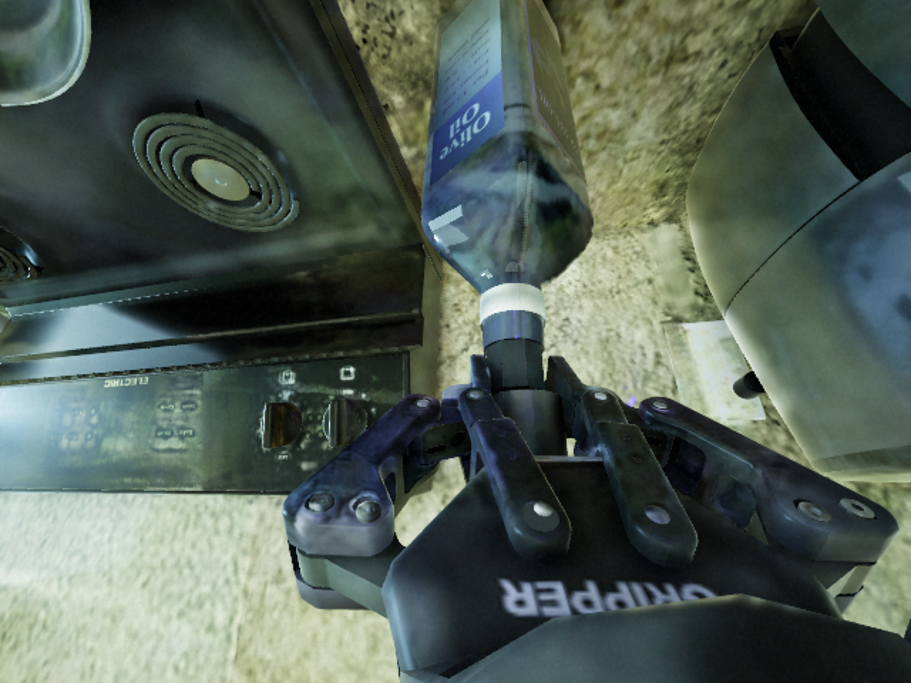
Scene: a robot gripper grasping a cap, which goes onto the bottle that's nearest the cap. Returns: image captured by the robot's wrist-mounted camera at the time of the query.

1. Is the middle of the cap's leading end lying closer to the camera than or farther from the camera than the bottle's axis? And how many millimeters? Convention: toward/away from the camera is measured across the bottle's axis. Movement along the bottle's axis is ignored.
Hard to tell from this view: probably between 8.0 mm closer and 2.0 mm farther. I'd look again from closer, or from another side.

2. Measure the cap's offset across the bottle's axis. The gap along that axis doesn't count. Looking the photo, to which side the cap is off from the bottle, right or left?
Right

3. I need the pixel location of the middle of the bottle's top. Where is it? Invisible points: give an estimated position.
(515, 394)

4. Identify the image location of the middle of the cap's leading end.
(523, 400)

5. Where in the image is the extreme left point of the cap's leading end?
(486, 401)

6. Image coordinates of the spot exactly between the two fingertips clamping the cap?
(515, 372)

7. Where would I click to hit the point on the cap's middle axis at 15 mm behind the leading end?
(525, 435)

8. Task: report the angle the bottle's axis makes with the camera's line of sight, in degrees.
73.8°

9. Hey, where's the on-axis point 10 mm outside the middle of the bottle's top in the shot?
(517, 417)

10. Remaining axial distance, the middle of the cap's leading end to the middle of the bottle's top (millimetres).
3.5 mm

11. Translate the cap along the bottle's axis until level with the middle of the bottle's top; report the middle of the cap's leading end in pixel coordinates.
(523, 392)

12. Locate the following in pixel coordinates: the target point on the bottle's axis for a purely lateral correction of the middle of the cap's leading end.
(516, 402)
